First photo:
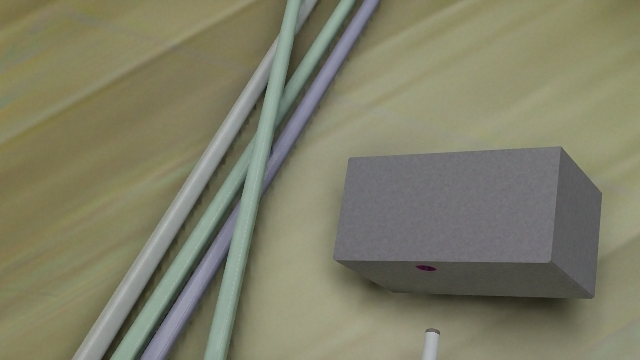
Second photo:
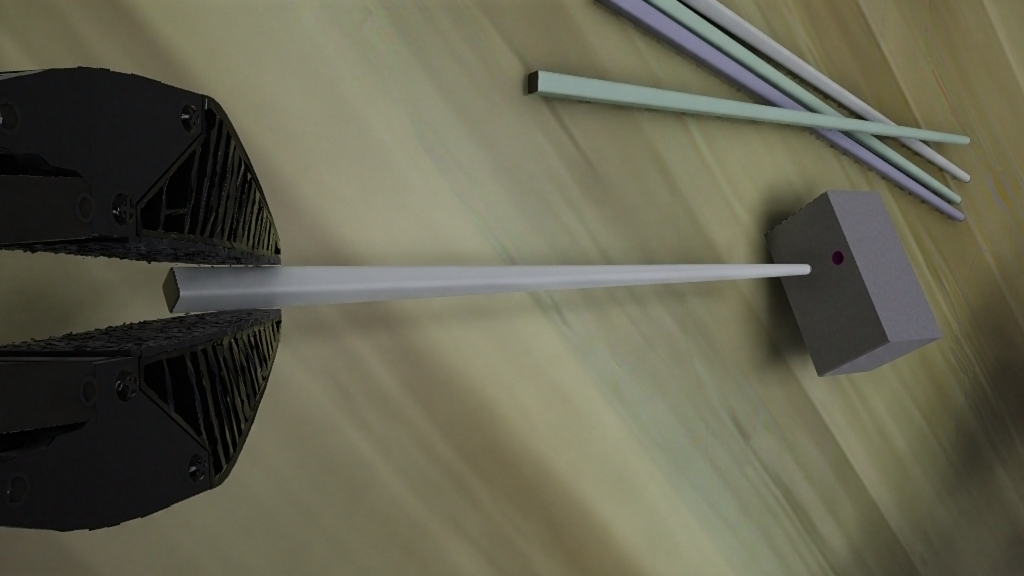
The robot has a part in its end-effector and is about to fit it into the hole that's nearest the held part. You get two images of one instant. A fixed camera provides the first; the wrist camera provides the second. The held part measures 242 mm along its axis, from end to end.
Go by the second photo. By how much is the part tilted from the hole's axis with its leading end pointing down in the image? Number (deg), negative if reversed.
0

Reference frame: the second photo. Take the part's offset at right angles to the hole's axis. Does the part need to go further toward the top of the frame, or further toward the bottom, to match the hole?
Further toward the top

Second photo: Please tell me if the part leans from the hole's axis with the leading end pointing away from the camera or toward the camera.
Away

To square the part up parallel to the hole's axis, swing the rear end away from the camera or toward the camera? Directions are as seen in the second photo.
Away
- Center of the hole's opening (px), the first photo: (426, 268)
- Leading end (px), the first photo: (433, 330)
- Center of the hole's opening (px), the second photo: (837, 258)
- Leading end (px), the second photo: (807, 269)
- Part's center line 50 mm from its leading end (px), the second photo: (728, 271)
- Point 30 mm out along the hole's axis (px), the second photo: (783, 259)
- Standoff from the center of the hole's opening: 17 mm
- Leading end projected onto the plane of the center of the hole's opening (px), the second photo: (837, 268)
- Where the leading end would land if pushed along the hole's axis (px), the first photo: (440, 270)

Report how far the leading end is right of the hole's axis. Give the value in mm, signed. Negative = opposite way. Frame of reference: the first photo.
4
